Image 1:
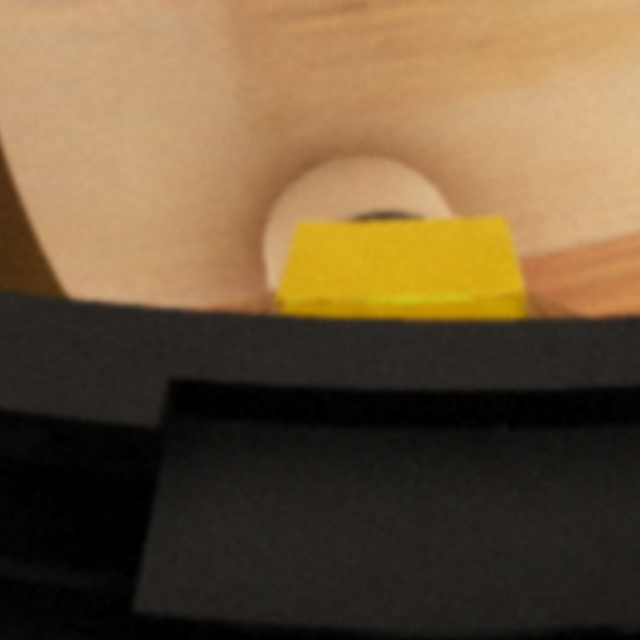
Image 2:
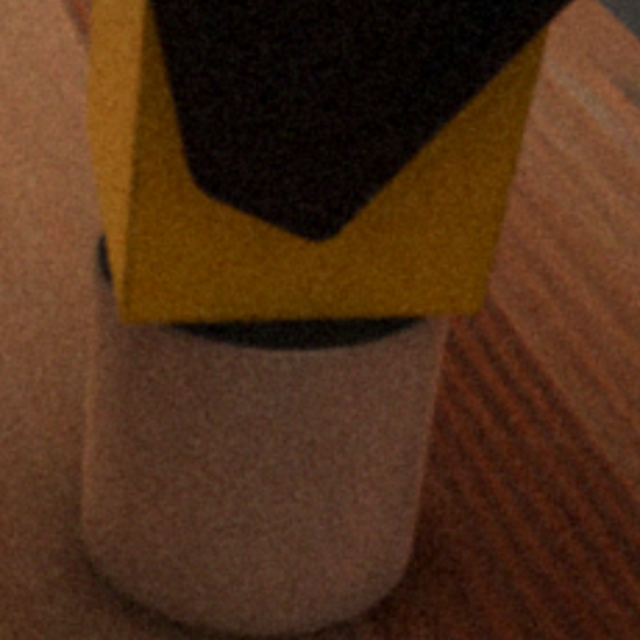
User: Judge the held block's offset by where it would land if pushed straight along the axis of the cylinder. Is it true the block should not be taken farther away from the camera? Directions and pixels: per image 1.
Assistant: Yes

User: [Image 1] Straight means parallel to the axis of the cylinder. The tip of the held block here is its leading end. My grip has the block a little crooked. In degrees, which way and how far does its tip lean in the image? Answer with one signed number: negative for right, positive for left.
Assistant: -8°

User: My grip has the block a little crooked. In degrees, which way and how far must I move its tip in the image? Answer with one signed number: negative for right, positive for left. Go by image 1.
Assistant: 8°

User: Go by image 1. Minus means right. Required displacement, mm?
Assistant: 2.1 mm
